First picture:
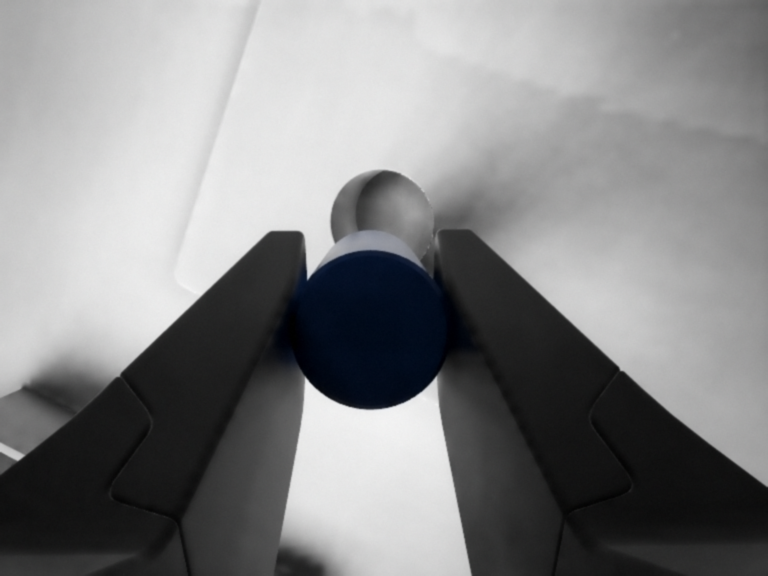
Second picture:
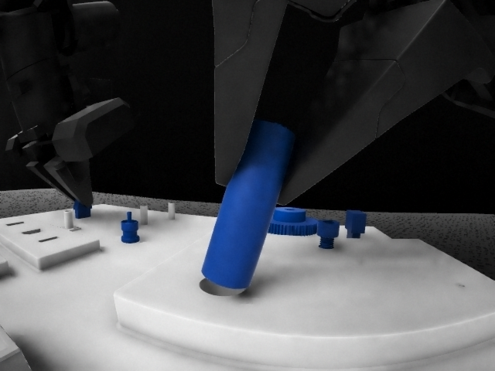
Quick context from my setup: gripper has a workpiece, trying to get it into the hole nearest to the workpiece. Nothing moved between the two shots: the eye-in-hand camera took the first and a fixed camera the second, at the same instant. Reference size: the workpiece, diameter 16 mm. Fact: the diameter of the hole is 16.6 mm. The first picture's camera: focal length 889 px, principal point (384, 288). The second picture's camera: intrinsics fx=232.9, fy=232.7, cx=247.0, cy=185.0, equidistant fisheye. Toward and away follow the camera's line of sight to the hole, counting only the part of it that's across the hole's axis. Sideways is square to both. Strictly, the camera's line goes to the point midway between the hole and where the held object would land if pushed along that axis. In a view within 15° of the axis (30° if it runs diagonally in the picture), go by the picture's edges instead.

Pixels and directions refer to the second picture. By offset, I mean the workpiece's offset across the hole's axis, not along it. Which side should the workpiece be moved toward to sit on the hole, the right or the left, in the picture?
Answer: left
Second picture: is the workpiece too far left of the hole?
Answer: no
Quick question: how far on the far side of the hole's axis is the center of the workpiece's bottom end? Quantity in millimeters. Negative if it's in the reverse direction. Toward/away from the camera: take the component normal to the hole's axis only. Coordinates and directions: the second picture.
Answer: -8.4
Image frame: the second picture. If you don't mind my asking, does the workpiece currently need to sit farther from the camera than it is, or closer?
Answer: farther
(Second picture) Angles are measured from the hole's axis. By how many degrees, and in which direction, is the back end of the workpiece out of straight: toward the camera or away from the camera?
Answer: 5°, away from the camera
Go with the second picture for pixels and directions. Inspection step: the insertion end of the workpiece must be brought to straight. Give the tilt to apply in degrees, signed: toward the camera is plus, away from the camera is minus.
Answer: -5°
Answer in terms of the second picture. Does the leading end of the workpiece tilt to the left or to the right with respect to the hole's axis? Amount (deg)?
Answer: left, 15°
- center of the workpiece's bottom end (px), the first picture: (370, 282)
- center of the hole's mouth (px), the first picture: (381, 223)
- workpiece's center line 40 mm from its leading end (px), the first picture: (370, 318)
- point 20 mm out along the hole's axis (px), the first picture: (343, 237)
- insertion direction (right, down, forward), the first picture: [0.26, -0.17, 0.95]
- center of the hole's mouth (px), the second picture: (223, 284)
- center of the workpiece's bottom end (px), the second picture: (225, 278)
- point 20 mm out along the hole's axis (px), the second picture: (224, 231)
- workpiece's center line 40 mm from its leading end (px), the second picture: (263, 156)
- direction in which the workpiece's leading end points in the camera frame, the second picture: [-0.30, 0.95, -0.07]
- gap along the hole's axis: 6.4 mm
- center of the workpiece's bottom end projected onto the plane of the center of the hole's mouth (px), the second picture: (225, 295)
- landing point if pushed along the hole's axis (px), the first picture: (381, 275)
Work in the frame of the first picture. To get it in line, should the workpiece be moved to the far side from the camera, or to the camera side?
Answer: To the camera side, 3.7 mm.
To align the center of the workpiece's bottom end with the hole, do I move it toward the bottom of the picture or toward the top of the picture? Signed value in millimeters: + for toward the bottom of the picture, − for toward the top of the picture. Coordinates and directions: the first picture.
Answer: -7.5
